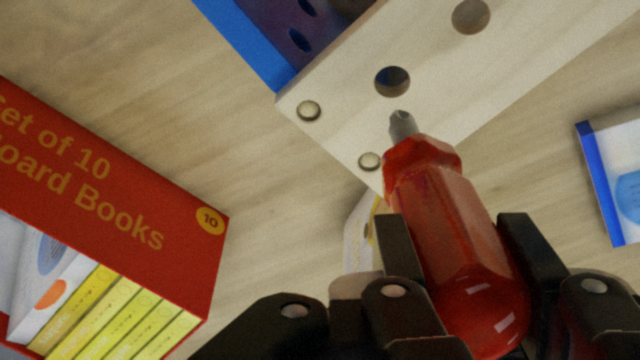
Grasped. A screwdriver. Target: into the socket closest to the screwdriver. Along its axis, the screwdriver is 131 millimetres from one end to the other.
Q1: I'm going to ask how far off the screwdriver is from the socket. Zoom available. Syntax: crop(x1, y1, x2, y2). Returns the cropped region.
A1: crop(320, 40, 460, 180)
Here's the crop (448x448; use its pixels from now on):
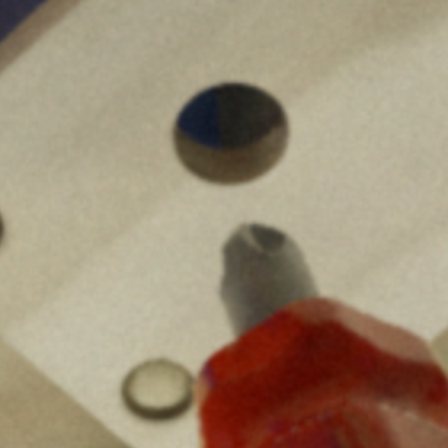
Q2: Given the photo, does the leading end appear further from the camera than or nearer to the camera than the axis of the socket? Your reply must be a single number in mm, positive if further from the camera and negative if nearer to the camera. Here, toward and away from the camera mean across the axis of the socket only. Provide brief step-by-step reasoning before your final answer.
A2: Leading end at (247, 238), socket at (231, 135)
Gap along the axis ≈ 29.1 mm
Pushed straight in, it lands at (235, 118)
Its miss has a component of 15.7 px nearer to the camera
Scale that way ≈ 6.89 px/mm
Offset = 15.7 / 6.89 = 2.3 mm
=> -2.3
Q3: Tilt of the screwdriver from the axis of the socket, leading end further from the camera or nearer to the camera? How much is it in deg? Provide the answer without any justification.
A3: 12 degrees further
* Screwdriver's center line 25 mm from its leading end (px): (276, 314)
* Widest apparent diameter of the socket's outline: 115 px
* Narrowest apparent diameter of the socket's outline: 100 px
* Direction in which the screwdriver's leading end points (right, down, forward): [-0.02, -0.41, 0.91]
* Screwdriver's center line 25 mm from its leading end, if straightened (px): (259, 358)
